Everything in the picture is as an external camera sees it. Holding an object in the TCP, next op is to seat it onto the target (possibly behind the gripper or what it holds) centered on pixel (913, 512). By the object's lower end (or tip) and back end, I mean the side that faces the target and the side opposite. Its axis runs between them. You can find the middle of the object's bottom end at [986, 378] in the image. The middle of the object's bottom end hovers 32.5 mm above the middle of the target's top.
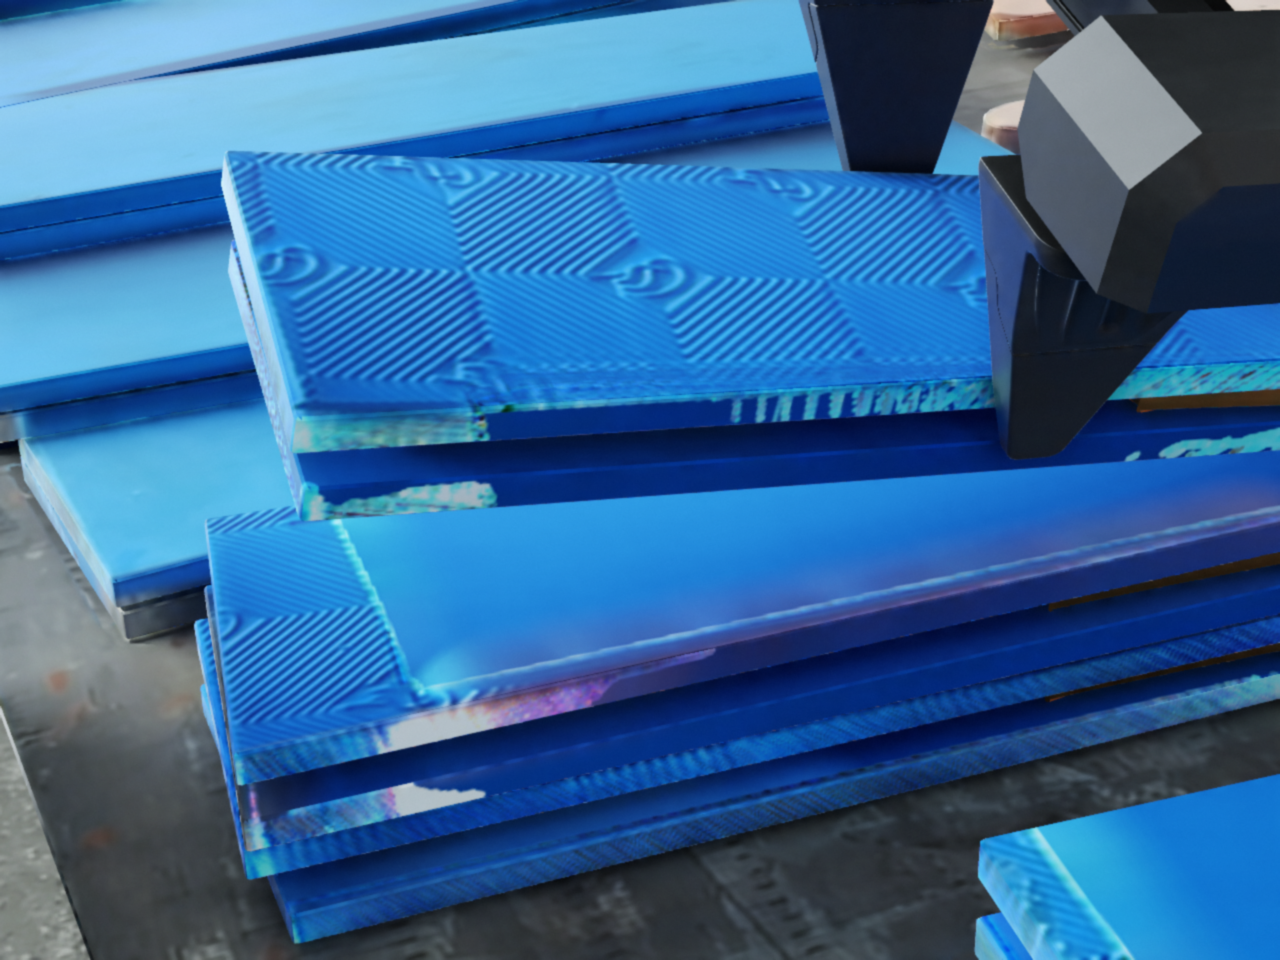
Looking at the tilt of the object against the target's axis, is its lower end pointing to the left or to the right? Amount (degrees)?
13° left

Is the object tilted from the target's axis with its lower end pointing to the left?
Yes

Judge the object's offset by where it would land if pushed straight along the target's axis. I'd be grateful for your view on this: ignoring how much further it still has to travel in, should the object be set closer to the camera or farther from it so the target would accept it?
farther

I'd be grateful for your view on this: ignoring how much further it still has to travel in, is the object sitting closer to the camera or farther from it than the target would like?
closer

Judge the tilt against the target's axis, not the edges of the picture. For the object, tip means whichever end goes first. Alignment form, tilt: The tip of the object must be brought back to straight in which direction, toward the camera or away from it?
The tip must be brought back 4° toward the camera.

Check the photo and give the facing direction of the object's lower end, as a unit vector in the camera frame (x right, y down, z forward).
[-0.19, 0.79, 0.59]

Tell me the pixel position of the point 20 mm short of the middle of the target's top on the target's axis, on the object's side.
[917, 427]

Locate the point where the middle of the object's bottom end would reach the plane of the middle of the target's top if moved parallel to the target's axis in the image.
[977, 518]

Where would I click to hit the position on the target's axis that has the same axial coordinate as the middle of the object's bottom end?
[919, 373]

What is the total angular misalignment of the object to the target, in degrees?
13
